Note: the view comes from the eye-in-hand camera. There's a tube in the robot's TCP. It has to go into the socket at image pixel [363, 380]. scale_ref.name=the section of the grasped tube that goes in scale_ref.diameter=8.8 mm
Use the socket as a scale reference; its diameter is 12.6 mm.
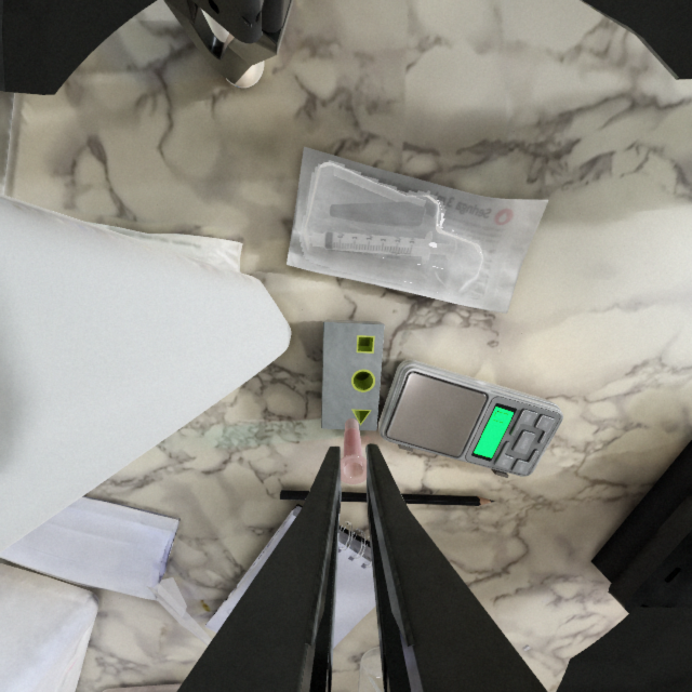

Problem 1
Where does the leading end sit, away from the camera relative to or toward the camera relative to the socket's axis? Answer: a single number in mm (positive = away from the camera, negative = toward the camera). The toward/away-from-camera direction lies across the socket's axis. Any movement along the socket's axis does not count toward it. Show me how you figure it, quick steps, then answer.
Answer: Leading end at (351, 424), socket at (363, 380)
Gap along the axis ≈ 15.2 mm
Pushed straight in, it lands at (351, 411)
Its miss has a component of 29.2 px away from the camera
Scale that way ≈ 1.45 px/mm
Offset = 29.2 / 1.45 = 20.1 mm
So: 20.1

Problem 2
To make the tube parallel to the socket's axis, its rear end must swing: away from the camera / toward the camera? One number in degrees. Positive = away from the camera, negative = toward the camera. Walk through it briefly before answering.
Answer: If it were straight, the tube would be seen about 31° from end-on
It's seen about 35° from end-on
Its rear end leans 35 - 31 = 4° away from the camera, so its leading end points toward the camera
So: -4

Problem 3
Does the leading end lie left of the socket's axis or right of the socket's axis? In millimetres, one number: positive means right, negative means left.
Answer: -9.9
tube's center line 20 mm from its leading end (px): (352, 449)
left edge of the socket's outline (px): (353, 381)
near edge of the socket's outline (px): (362, 371)
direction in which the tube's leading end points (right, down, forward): [0.00, -0.25, 0.97]
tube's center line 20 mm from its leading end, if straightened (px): (352, 447)
